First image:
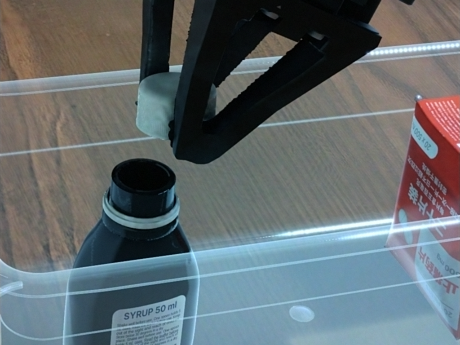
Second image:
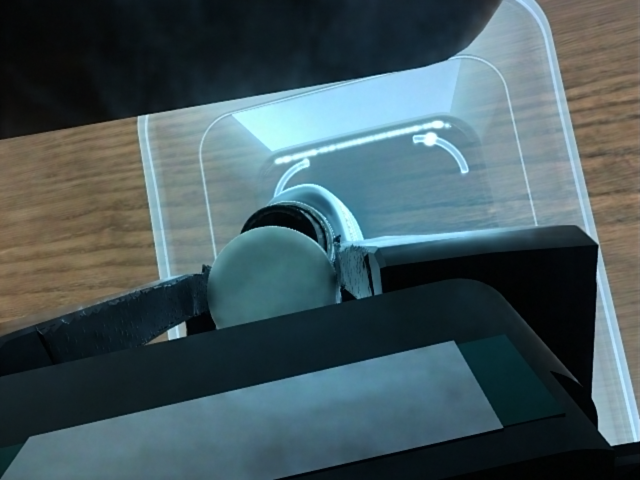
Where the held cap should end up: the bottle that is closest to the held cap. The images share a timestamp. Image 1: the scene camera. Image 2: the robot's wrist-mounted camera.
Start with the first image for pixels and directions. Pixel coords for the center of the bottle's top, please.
(143, 175)

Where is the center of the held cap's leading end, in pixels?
(175, 124)

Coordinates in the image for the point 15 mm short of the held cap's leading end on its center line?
(177, 87)

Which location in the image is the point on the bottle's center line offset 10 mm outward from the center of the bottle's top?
(146, 153)

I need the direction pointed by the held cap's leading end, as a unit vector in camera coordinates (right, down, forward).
[-0.07, 0.90, 0.44]

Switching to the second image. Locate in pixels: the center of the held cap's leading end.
(279, 288)

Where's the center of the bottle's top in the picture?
(277, 245)

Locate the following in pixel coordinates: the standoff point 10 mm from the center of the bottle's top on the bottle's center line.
(266, 244)

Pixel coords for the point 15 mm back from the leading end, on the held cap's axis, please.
(271, 291)

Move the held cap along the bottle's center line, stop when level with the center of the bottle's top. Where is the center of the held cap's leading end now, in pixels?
(296, 284)

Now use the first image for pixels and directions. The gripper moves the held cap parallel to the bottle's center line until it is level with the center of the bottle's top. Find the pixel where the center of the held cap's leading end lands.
(171, 166)

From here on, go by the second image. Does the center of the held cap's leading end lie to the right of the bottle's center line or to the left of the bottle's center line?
right

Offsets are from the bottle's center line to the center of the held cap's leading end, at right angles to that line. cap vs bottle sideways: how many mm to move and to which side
5.9 mm, left

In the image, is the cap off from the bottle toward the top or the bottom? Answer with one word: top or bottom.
bottom

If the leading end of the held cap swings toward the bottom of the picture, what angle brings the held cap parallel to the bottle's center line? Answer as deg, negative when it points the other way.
-1.1

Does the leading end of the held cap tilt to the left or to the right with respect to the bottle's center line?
left

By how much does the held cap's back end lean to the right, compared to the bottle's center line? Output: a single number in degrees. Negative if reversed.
9.2
